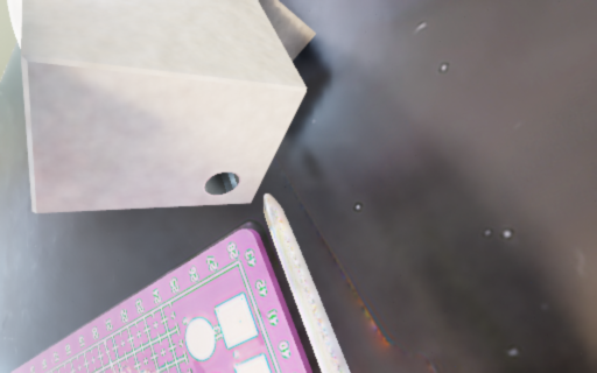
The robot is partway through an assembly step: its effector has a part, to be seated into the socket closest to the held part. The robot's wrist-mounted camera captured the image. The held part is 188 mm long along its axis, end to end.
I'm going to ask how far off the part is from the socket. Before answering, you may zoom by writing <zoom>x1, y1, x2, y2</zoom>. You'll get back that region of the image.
<zoom>60, 103, 330, 373</zoom>
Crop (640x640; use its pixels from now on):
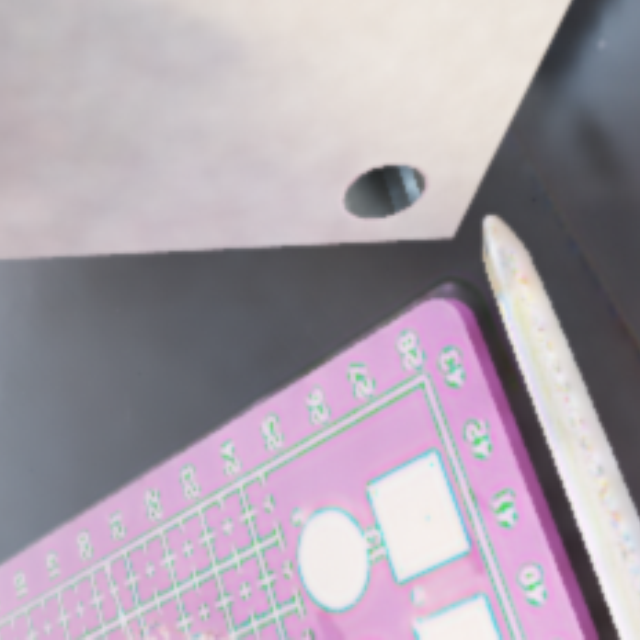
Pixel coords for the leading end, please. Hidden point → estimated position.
x=489, y=216
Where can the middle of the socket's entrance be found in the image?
x=384, y=192
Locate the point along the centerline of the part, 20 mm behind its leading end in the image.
x=572, y=439
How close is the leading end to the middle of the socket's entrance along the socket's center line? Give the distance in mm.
7 mm
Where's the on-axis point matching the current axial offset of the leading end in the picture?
x=403, y=253
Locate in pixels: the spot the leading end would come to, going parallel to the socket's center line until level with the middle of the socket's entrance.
x=466, y=157
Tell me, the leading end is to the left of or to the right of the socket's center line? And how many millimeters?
8 mm right
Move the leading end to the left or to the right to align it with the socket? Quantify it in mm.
8 mm left
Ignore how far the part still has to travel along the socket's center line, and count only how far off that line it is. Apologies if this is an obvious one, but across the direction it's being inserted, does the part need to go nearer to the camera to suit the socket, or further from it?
further
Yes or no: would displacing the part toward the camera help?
No
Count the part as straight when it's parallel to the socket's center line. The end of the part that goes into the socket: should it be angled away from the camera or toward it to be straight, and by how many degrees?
Away from the camera, 9.8°
